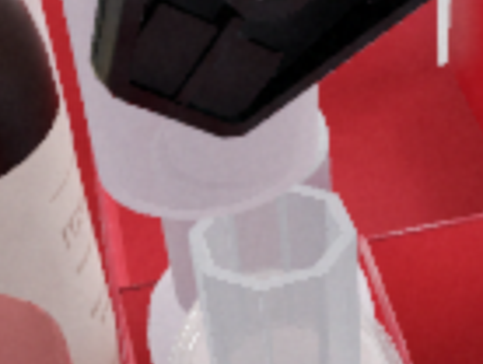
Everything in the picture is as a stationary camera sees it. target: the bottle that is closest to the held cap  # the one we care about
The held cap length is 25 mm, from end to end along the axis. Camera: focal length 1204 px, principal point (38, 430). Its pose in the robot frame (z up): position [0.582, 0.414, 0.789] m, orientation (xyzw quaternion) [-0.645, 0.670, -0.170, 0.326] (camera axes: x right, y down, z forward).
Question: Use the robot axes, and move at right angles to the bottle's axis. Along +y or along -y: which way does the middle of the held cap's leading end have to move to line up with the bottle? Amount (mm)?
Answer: 5.3 mm -y
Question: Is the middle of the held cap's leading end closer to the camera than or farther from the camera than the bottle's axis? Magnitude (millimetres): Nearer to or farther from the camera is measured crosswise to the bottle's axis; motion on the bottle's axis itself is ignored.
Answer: 1.7 mm farther
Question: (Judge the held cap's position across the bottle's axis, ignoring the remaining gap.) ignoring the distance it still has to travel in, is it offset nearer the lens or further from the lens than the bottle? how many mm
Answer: further from the lens, 1.7 mm
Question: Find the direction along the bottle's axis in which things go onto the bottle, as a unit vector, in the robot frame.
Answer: [0.00, 0.00, -1.00]
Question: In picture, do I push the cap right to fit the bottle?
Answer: Yes
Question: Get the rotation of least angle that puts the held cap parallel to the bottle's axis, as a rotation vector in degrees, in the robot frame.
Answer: [-1, -2, 0]
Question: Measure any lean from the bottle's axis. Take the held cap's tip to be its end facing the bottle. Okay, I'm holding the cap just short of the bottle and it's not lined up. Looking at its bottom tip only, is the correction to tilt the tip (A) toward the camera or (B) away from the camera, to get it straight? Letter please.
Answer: B
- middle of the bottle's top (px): (270, 232)
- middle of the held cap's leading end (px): (205, 151)
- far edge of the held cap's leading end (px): (200, 93)
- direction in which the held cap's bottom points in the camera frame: [0.19, 0.68, 0.71]
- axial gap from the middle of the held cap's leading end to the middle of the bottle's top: 9.7 mm
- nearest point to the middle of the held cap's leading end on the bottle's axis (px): (262, 153)
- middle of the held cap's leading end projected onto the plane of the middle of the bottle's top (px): (217, 229)
